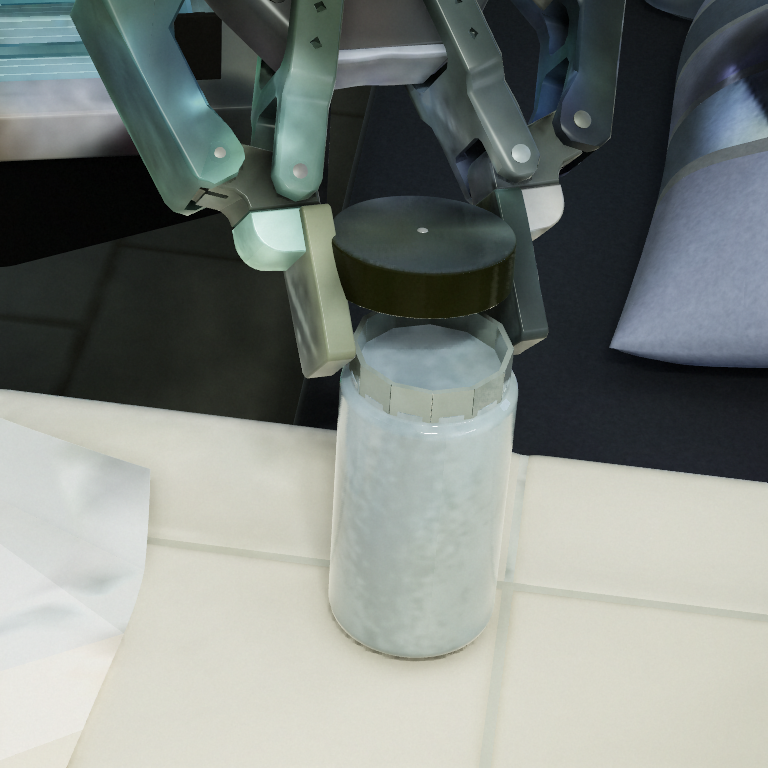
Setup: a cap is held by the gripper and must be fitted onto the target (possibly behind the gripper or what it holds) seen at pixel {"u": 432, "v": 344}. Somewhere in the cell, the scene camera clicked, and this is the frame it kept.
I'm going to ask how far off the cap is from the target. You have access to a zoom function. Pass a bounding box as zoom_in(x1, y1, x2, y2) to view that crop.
zoom_in(240, 150, 620, 530)
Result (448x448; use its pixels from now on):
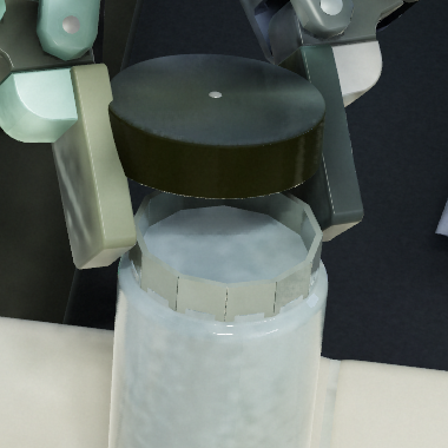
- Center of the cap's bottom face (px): (211, 151)
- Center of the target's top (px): (227, 229)
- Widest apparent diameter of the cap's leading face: 220 px
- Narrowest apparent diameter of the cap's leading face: 92 px
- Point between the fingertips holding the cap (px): (221, 252)
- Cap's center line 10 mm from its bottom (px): (214, 106)
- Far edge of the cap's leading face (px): (216, 107)
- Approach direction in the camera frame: [-0.06, 0.79, 0.61]
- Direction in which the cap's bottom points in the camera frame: [-0.05, 0.89, 0.46]
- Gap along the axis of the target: 11.5 mm
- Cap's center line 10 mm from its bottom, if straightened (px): (215, 110)
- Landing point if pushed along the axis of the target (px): (207, 198)

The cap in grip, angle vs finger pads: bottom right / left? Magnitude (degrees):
0.2° right

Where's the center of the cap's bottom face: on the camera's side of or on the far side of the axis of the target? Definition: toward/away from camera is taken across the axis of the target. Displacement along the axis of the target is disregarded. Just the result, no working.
Far side

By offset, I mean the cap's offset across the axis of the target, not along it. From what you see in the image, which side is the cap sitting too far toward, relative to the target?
The left

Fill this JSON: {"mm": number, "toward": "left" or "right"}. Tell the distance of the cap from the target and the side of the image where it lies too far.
{"mm": 4.4, "toward": "left"}

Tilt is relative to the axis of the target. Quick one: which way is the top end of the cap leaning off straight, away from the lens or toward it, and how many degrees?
Away from the lens, 10.1°

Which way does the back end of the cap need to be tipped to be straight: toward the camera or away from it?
The back end needs to be tipped toward the camera.
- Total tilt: 10.1°
